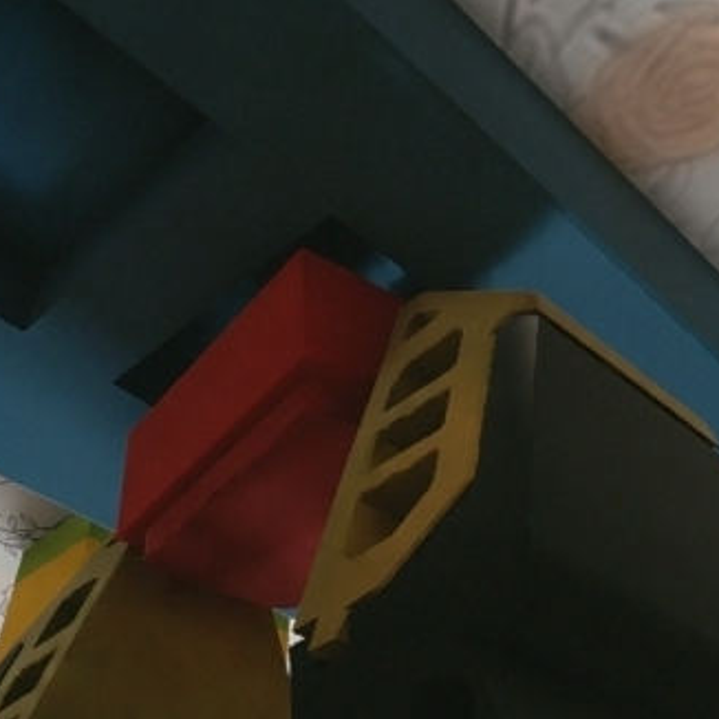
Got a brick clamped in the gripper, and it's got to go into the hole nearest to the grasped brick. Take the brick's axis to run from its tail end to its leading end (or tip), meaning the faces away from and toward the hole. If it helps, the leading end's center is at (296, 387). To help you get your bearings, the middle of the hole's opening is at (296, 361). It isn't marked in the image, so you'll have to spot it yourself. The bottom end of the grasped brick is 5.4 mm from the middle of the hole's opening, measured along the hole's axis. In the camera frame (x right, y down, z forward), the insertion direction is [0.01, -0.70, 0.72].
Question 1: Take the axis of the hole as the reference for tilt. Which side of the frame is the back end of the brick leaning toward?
Right
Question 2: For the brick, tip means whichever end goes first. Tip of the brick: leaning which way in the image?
Left
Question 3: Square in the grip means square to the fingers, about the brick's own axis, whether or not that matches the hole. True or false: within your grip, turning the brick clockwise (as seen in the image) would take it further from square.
False
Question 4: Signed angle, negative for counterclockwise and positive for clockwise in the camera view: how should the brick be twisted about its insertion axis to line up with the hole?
8.1°
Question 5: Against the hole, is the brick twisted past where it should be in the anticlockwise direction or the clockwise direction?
anticlockwise
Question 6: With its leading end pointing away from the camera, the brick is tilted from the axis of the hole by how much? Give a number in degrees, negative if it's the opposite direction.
-0.1
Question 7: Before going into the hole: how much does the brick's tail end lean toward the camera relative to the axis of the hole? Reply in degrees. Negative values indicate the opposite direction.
-0.1
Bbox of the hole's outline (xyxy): [111, 213, 491, 474]
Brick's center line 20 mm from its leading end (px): (299, 498)
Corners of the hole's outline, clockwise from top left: (111, 383), (330, 213), (491, 339), (269, 474)
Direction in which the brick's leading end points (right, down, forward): [-0.07, -0.70, 0.71]
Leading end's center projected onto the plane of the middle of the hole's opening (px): (298, 360)
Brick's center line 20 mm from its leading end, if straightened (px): (288, 497)
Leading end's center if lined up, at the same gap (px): (294, 388)
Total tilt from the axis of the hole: 4.4 degrees
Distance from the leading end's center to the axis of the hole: 0.5 mm
